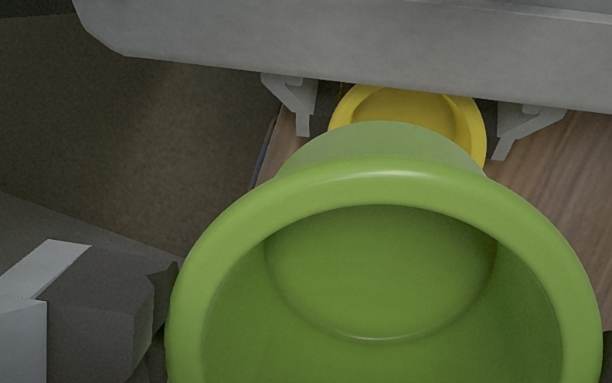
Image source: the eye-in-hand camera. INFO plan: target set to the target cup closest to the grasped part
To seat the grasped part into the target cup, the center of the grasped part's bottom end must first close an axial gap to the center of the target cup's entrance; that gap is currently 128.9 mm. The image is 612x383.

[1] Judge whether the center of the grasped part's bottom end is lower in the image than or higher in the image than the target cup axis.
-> Higher

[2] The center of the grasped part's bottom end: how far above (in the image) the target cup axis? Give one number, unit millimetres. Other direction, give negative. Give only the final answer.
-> 12.9

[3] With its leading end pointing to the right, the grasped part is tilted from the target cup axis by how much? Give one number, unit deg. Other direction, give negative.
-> 0

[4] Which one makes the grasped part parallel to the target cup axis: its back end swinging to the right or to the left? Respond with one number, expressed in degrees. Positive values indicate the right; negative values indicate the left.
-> 0

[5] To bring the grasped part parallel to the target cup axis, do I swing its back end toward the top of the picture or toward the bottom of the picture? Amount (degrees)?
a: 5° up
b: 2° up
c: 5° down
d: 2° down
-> a

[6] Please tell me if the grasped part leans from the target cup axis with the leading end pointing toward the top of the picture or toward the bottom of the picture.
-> Up
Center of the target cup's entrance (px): (405, 149)
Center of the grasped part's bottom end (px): (379, 238)
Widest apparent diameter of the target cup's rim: 132 px
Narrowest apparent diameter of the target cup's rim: 127 px
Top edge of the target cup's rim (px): (408, 83)
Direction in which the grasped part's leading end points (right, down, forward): [0.07, -0.43, 0.90]
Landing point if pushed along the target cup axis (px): (378, 111)
